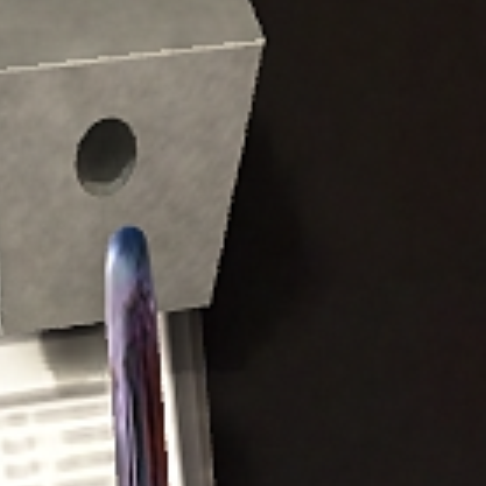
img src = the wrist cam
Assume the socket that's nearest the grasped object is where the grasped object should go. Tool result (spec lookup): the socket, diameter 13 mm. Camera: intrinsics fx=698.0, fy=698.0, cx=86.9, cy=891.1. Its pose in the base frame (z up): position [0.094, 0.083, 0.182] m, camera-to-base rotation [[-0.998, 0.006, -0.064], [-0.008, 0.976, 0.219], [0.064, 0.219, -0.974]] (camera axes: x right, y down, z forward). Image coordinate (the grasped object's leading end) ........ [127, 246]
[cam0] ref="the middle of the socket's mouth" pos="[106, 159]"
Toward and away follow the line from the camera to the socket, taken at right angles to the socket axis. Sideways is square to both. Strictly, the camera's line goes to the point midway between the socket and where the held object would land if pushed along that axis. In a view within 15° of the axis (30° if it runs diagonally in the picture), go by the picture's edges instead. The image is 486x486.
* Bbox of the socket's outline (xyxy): [74, 117, 137, 197]
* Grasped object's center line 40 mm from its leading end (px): [139, 430]
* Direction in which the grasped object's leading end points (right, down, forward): [-0.04, -0.99, 0.17]
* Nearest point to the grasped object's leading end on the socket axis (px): [136, 255]
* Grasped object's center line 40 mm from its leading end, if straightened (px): [181, 417]
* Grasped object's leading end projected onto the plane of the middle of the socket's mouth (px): [96, 148]
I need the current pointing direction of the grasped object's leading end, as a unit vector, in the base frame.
[0.03, -0.92, -0.38]
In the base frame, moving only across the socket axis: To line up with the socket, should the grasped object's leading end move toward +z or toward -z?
-z
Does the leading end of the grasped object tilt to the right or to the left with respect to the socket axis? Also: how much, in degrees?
Right, 11 deg
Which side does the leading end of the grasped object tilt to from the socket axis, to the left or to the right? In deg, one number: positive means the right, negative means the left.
11
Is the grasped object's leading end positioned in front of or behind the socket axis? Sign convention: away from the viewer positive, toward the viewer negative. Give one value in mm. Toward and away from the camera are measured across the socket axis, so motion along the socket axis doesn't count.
-2.5
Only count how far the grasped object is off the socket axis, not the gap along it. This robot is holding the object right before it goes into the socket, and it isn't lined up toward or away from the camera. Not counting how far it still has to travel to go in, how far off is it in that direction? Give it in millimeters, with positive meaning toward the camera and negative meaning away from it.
+2.5 mm
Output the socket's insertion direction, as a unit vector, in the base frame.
[0.21, -0.88, -0.42]
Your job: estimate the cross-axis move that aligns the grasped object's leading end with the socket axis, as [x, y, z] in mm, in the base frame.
[-2.0, 0.4, -1.8]
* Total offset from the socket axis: 2.7 mm
